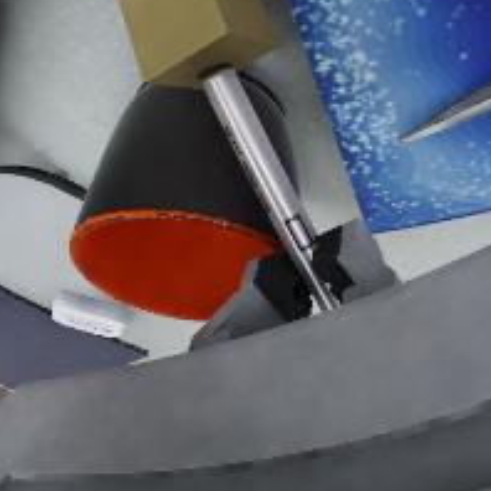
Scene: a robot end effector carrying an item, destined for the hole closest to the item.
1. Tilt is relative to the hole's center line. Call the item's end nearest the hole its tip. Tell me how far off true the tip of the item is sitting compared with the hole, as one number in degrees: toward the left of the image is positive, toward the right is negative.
5°
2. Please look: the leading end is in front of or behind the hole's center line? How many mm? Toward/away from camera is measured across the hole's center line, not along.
Can't tell exactly from this view: probably between 8.0 mm in front and 4.0 mm behind. A closer look or another angle would help.
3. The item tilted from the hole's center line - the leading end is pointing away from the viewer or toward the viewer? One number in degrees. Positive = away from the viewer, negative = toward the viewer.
-10
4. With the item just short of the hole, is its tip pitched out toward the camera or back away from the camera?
Out toward the camera
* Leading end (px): (217, 74)
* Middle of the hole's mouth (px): (214, 71)
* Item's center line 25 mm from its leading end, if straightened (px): (246, 149)
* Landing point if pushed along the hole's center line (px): (213, 66)
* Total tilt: 11°
